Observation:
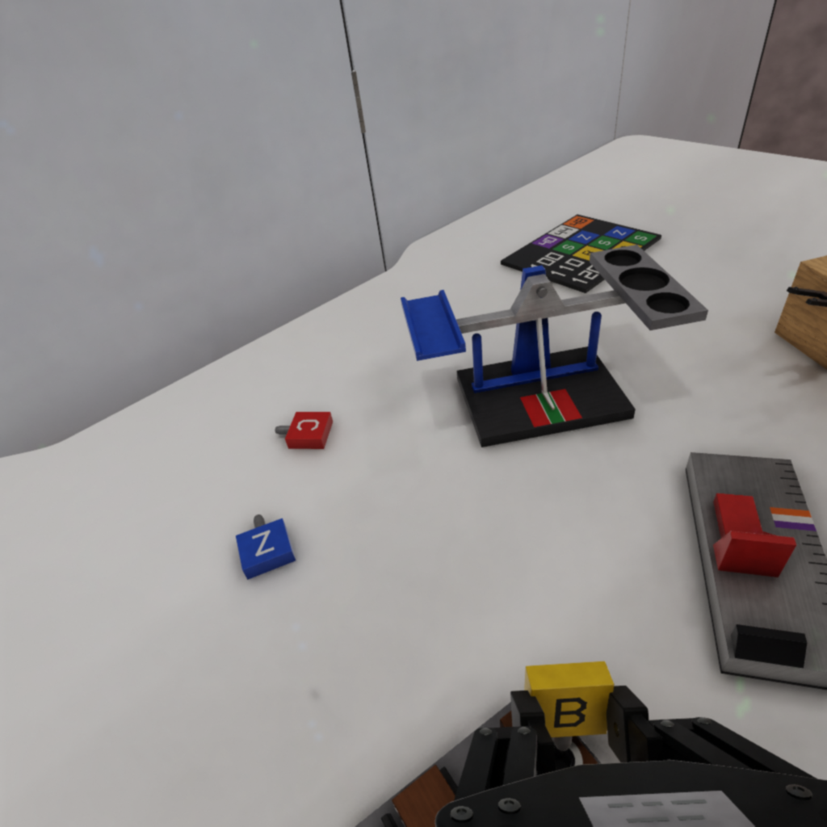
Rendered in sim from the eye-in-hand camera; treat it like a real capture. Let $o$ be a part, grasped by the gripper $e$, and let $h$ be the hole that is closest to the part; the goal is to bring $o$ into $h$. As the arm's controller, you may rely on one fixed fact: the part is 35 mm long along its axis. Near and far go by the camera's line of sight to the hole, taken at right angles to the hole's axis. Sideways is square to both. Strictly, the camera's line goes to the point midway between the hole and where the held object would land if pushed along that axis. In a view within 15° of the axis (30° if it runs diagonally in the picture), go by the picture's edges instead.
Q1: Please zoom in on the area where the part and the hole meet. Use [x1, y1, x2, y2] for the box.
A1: [500, 650, 620, 770]
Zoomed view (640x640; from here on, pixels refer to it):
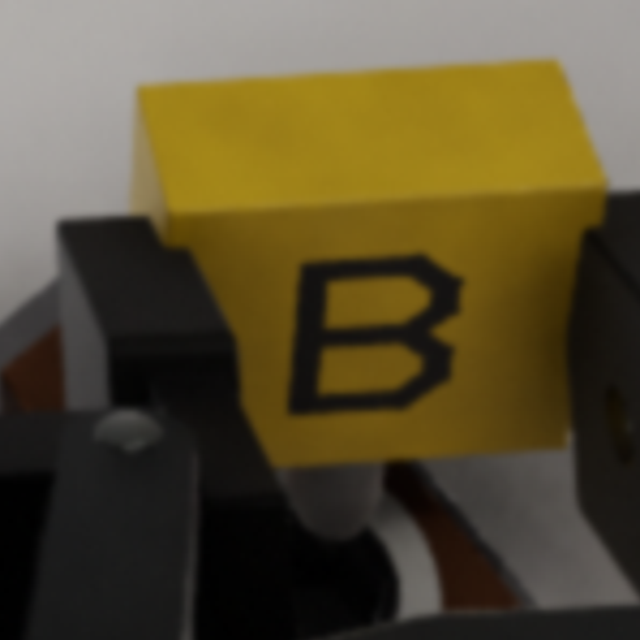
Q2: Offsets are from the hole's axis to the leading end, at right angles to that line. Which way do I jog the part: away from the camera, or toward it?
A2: toward
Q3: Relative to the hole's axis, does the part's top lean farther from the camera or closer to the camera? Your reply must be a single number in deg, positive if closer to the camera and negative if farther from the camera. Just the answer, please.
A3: -15.5
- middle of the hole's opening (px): [328, 582]
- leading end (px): [329, 509]
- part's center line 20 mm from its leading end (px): [350, 301]
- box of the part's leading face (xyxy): [288, 470, 371, 548]
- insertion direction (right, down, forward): [0.11, 0.75, 0.66]
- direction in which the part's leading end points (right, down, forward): [0.05, 0.90, 0.44]
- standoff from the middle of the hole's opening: 2.1 mm
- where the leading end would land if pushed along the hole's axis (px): [327, 521]
